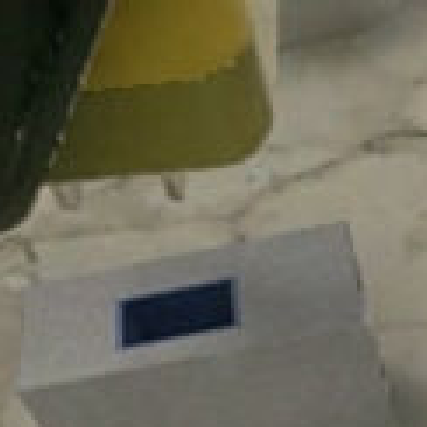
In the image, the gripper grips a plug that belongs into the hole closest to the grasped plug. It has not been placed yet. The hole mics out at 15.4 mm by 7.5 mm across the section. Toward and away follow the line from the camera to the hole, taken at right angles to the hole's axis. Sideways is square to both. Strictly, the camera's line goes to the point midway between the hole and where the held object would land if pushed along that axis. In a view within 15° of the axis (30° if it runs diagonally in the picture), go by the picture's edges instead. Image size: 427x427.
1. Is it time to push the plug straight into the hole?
No. Twist the plug 8 deg counterclockwise, as seen from its back end. Move the plug 0.7 mm left and 1.8 mm farther from the camera. Then push it straight in.
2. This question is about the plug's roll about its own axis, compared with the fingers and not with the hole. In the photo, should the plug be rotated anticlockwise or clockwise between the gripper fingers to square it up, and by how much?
It should be rotated 9° anticlockwise between the fingers.
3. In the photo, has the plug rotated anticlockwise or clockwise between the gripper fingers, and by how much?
It has rotated 9° clockwise between the fingers.
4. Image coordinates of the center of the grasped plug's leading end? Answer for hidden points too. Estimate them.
(128, 194)
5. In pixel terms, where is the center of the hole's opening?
(177, 312)
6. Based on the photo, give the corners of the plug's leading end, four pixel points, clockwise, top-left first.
(73, 182), (189, 170), (185, 206), (66, 217)
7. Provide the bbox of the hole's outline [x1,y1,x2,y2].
[121, 278, 235, 348]
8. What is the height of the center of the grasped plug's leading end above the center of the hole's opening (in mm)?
26.7 mm
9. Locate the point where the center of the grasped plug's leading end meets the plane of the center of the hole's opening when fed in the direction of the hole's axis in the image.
(186, 320)
